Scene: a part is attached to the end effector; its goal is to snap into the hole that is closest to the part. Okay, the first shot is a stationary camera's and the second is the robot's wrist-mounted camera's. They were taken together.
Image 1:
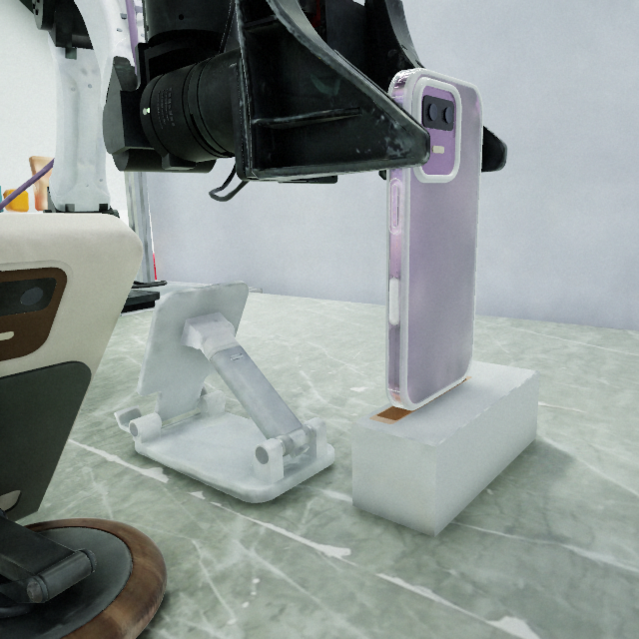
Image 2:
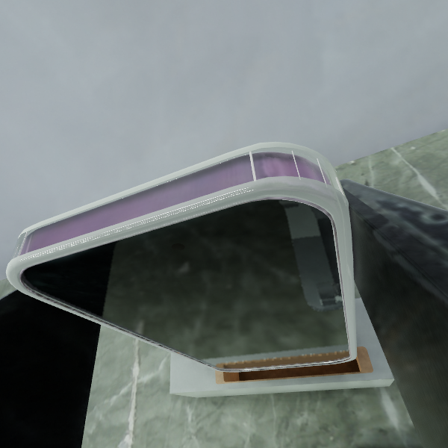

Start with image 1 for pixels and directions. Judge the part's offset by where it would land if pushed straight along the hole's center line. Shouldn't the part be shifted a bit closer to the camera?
No
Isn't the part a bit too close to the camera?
Yes
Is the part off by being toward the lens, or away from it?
Toward the lens, 2 mm.
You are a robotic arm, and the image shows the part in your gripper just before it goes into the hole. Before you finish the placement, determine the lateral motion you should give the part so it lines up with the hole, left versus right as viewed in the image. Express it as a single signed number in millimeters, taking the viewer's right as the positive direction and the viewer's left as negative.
-4 mm
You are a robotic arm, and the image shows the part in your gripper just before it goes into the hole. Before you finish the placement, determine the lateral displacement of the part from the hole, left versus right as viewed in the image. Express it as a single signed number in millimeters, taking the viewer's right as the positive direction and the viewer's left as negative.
+4 mm
